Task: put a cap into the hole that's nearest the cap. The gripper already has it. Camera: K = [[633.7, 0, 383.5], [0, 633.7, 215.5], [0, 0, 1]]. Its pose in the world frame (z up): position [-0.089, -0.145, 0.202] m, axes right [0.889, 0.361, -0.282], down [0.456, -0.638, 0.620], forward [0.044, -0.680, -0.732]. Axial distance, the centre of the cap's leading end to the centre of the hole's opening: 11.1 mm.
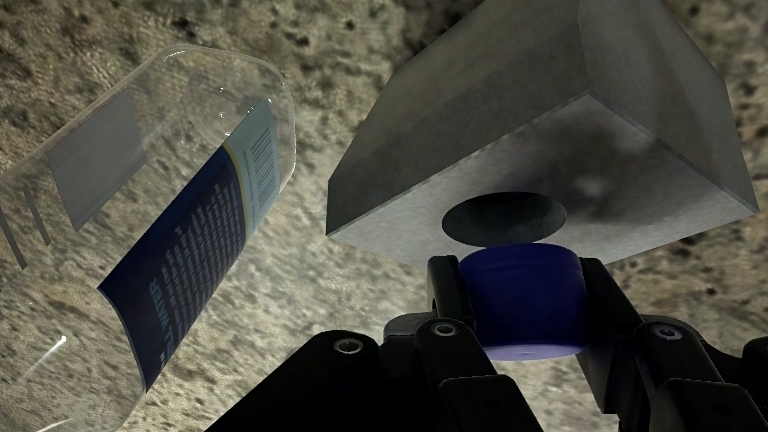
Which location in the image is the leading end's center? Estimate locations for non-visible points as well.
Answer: (516, 259)
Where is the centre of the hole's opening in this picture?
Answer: (503, 222)
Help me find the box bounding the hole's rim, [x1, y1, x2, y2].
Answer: [441, 191, 567, 247]
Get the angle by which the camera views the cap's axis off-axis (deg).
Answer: 74°
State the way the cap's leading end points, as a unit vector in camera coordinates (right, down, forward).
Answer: [-0.02, -0.93, 0.35]
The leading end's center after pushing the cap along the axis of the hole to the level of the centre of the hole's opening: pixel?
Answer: (512, 220)
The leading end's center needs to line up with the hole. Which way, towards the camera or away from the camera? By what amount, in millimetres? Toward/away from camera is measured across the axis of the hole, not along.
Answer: Away, 0.7 mm
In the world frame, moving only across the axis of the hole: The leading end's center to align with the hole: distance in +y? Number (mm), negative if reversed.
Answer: -1.8
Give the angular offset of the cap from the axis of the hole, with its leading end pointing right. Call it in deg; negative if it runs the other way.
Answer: 0
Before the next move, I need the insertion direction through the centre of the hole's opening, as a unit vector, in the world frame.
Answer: [-0.38, 0.25, -0.89]
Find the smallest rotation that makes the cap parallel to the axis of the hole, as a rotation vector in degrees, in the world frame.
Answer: [-6, -4, 1]
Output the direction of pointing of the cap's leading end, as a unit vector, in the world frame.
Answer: [-0.43, 0.35, -0.83]
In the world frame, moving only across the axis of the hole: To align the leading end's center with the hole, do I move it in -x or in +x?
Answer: -x
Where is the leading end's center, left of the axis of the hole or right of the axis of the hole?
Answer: Right
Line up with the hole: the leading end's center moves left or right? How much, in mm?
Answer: Left, 2.4 mm
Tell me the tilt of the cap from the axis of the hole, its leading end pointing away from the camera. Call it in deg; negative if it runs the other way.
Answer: -7
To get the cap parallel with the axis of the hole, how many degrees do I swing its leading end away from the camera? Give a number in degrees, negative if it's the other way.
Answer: 7
